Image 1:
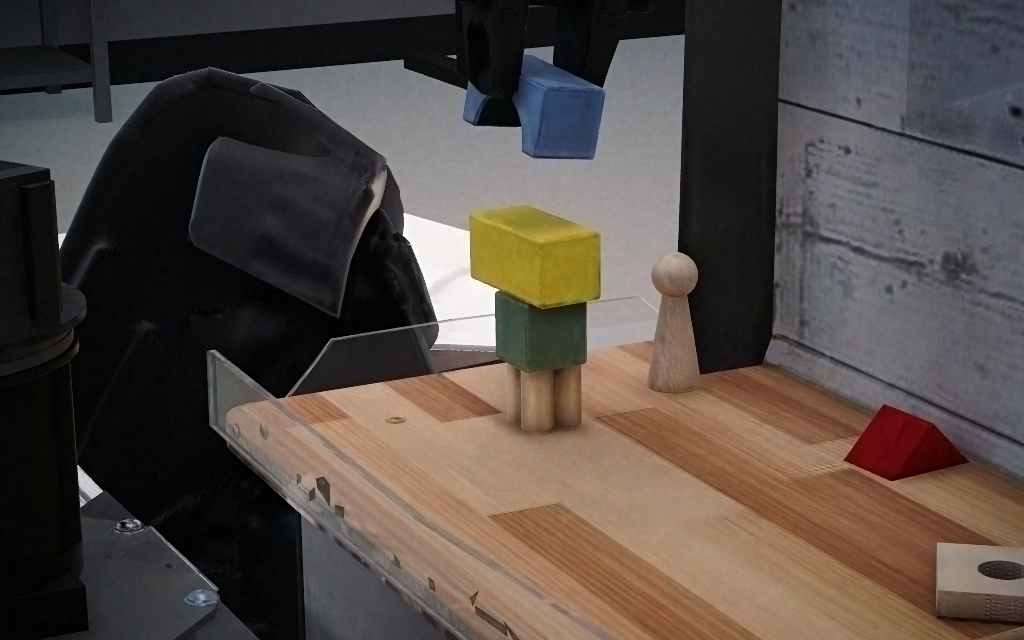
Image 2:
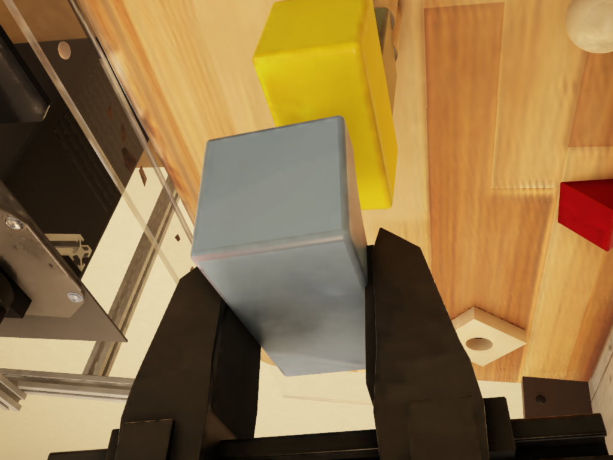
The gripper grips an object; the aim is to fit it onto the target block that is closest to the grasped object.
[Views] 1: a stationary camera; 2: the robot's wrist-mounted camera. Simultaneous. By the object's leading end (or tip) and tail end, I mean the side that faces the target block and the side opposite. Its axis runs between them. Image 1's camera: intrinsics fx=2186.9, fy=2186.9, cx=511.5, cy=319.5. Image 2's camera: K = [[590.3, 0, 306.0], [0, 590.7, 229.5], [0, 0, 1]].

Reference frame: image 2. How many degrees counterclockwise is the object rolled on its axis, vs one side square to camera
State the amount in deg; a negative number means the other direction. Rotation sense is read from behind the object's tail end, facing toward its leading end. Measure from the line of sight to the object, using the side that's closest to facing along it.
15
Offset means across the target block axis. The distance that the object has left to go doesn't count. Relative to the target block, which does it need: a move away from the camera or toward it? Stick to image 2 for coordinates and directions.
away
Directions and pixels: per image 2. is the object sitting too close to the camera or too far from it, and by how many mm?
too close to the camera, 7.6 mm
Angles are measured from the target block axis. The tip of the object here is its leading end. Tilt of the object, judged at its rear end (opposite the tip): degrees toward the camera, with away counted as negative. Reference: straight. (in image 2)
-3°
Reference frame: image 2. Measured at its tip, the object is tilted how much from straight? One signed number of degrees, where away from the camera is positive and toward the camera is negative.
-3°
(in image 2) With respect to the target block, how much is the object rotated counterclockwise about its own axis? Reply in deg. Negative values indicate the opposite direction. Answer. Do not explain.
1
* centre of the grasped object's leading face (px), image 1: [526, 139]
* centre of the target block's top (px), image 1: [533, 221]
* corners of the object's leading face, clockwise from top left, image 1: [461, 119], [520, 121], [595, 160], [533, 159]
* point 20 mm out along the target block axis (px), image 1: [533, 173]
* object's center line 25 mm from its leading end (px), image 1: [536, 80]
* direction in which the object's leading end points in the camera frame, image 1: [-0.16, 0.94, 0.30]
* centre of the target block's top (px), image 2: [328, 143]
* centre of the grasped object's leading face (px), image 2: [309, 211]
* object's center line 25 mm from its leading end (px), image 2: [309, 304]
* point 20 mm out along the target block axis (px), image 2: [317, 194]
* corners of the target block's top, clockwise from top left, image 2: [248, 58], [360, 45], [393, 211], [305, 215]
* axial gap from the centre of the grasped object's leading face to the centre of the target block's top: 32.7 mm
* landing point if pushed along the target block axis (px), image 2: [328, 122]
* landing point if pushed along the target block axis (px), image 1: [527, 217]
